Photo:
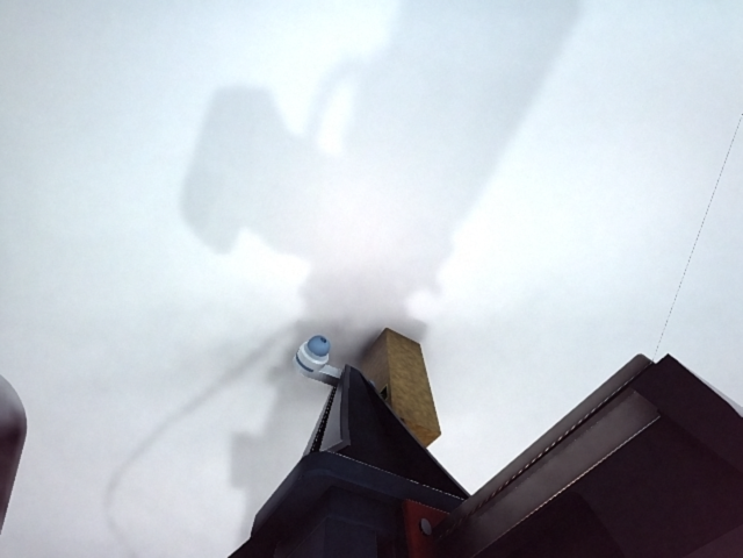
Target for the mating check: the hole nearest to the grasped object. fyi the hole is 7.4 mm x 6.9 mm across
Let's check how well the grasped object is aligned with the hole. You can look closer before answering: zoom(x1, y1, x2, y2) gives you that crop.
zoom(290, 360, 410, 480)
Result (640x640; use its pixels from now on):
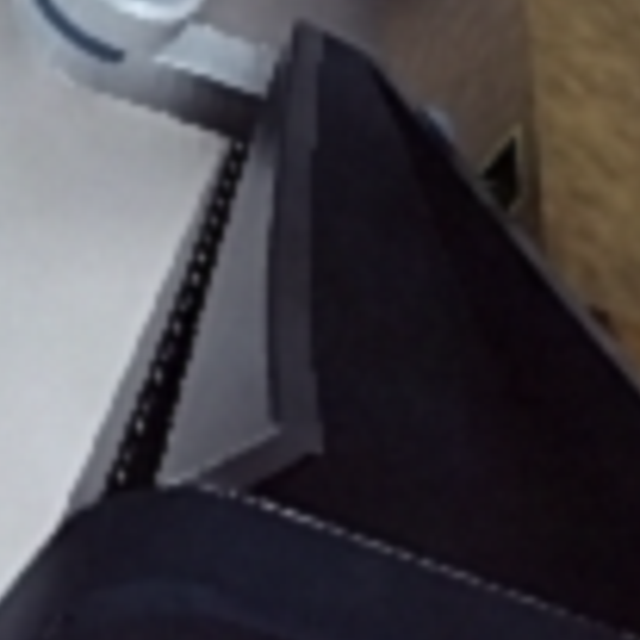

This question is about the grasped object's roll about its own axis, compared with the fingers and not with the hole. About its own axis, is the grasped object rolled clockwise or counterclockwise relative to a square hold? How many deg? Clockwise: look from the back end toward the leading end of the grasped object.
Unclear from this view: somewhere between 14° clockwise and 24° counterclockwise. A closer look or another angle would help.

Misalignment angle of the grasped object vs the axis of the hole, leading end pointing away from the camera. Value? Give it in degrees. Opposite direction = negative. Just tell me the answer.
3

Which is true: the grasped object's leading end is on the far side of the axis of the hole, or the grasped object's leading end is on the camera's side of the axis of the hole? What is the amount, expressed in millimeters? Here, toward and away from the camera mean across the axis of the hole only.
1.9 mm to the camera's side

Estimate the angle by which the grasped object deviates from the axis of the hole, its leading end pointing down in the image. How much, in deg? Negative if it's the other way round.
-1

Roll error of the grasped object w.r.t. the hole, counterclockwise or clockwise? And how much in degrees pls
Can't tell exactly from this view: somewhere between 14° clockwise and 24° counterclockwise. I'd look again from closer, or from another side.
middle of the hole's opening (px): [498, 186]
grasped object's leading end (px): [436, 163]
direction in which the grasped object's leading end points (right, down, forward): [0.84, 0.46, 0.30]
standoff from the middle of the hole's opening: 7.6 mm
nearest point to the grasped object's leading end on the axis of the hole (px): [429, 157]
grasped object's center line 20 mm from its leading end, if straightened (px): [245, 82]
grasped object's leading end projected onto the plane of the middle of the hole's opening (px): [505, 192]
